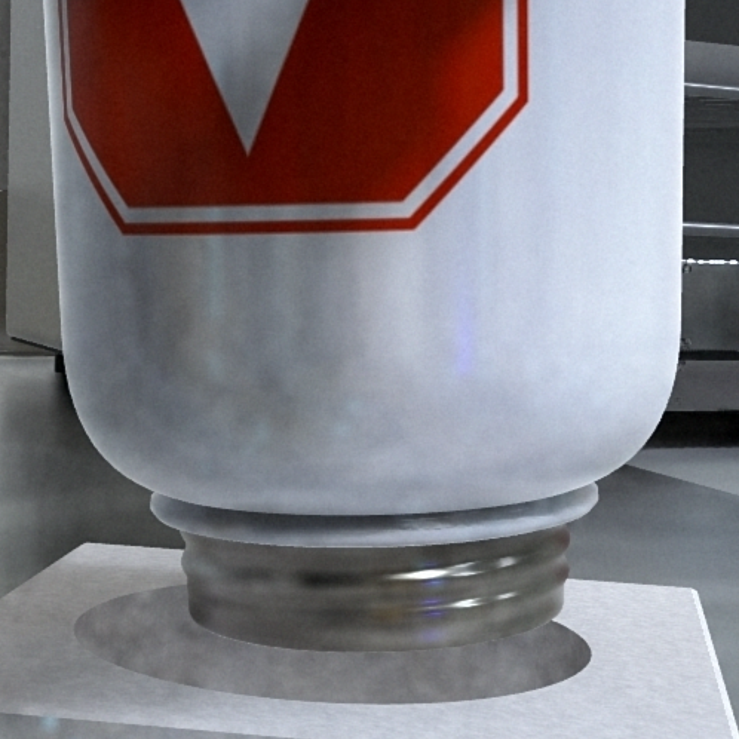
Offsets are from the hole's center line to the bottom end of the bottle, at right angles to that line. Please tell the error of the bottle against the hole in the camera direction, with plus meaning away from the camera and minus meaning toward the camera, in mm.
+3.6 mm
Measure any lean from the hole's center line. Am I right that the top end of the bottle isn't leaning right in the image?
Yes
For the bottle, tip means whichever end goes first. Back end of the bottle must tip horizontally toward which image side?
Right
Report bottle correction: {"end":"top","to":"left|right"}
{"end":"top","to":"right"}
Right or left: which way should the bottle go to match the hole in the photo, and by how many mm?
Left, 6.3 mm
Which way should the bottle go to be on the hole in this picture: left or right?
left
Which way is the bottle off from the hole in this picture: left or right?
right
